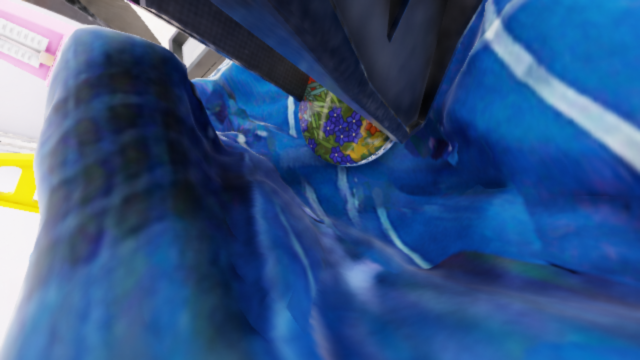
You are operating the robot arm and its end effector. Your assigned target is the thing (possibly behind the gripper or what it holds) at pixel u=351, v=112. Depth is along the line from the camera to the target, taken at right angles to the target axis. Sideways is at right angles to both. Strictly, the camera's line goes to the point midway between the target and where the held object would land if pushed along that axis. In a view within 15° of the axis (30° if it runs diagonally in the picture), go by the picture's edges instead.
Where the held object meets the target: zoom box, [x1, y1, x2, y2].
[230, 10, 470, 250]
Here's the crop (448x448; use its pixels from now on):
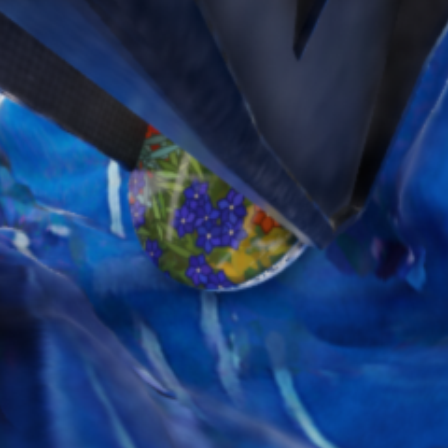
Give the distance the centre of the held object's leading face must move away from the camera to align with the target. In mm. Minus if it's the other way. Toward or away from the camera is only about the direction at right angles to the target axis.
0.6
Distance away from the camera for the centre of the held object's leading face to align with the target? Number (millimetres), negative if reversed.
0.6
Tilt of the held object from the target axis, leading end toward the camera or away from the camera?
Away
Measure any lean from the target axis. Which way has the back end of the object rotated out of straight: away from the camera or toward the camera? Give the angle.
Toward the camera, 4°
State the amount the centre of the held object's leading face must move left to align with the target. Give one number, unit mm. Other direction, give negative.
0.4
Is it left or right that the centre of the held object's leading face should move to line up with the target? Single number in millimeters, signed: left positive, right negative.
0.4
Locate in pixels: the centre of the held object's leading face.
[216, 177]
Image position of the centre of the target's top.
[226, 191]
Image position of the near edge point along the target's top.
[290, 259]
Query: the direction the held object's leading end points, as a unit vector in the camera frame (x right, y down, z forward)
[0.63, -0.04, 0.77]
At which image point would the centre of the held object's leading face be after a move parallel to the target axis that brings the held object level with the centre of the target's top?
[229, 191]
